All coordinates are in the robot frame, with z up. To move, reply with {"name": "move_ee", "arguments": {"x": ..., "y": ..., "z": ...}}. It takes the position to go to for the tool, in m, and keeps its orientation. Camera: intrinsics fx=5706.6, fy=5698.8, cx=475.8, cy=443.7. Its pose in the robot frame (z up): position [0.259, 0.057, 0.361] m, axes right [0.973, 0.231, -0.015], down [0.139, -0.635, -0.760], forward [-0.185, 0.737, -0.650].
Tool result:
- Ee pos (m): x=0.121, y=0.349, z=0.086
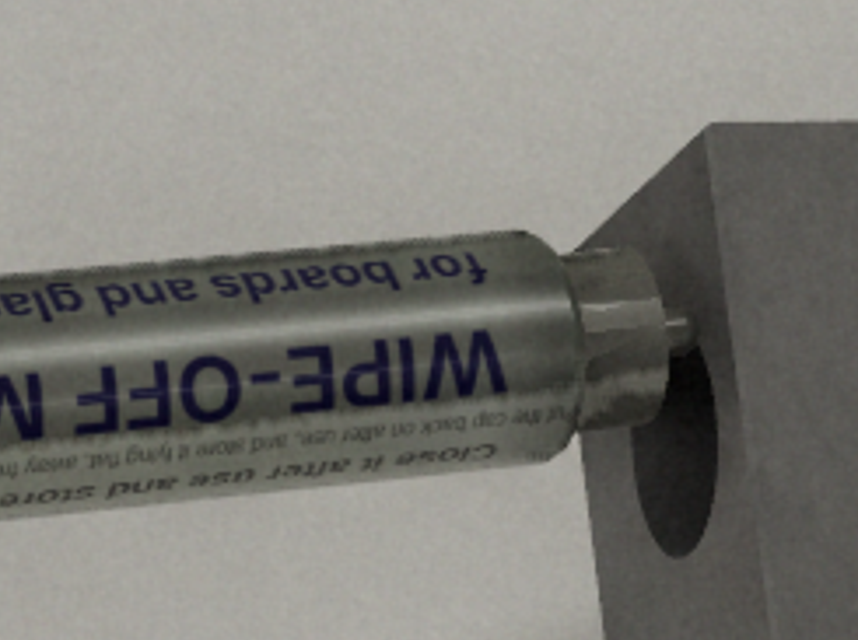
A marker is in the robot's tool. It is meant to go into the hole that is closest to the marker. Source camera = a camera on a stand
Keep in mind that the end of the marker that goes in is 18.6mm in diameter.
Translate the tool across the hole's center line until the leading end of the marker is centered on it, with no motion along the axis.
{"name": "move_ee", "arguments": {"x": 0.118, "y": 0.349, "z": 0.073}}
